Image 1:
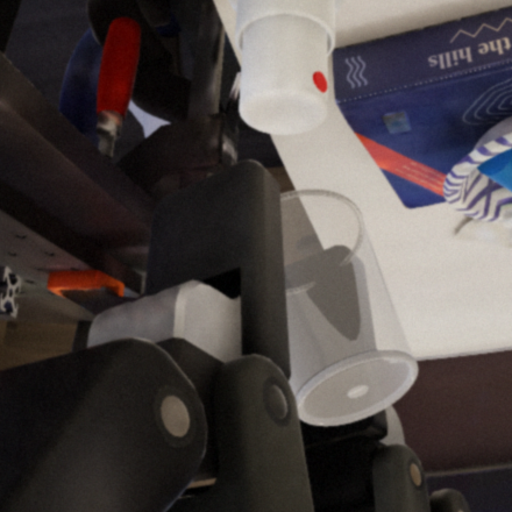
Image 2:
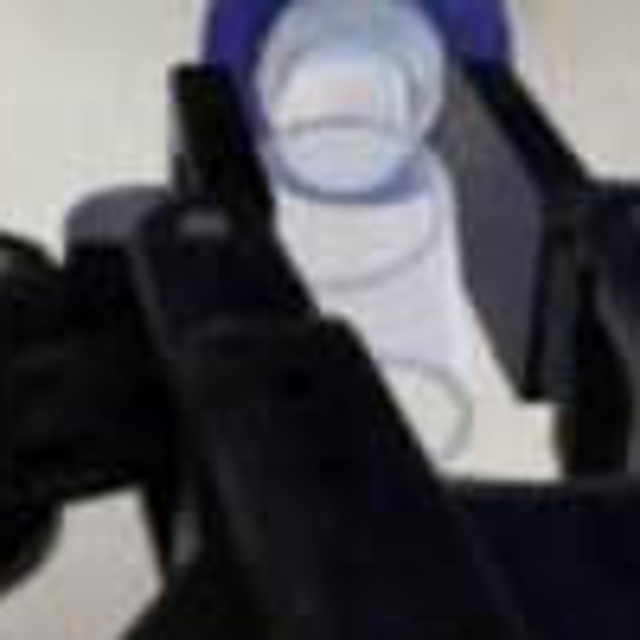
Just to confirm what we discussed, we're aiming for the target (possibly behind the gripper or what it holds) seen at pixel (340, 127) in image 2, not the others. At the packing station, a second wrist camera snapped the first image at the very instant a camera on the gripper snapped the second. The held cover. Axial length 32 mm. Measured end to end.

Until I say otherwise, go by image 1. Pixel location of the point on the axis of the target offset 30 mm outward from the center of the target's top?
(281,261)

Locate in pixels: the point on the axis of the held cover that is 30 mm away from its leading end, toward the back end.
(354,385)

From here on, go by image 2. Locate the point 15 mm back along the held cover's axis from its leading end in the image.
(352,301)

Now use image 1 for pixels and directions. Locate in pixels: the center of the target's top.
(283,115)

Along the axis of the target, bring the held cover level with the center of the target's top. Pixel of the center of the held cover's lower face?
(293,110)

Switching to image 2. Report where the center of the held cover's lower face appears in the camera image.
(334,204)

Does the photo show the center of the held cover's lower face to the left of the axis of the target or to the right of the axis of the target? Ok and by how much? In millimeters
right, 0.4 mm

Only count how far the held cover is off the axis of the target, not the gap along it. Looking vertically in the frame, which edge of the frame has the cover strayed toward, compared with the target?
The bottom edge

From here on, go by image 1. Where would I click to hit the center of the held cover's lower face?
(293,244)

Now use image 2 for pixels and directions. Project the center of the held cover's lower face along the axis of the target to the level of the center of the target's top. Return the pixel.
(343,148)

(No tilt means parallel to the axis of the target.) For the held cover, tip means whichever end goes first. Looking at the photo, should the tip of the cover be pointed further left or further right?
It should be pointed further right.

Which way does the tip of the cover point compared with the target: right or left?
Left

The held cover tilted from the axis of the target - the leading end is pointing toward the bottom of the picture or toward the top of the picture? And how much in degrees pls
up, 27°

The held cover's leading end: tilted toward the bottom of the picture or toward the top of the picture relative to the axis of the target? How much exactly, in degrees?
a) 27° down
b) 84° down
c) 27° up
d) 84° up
c

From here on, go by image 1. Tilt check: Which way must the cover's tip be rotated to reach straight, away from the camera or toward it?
The tip must be rotated 24° toward the camera.

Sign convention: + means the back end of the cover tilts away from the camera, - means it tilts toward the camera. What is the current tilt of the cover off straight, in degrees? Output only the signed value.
-24
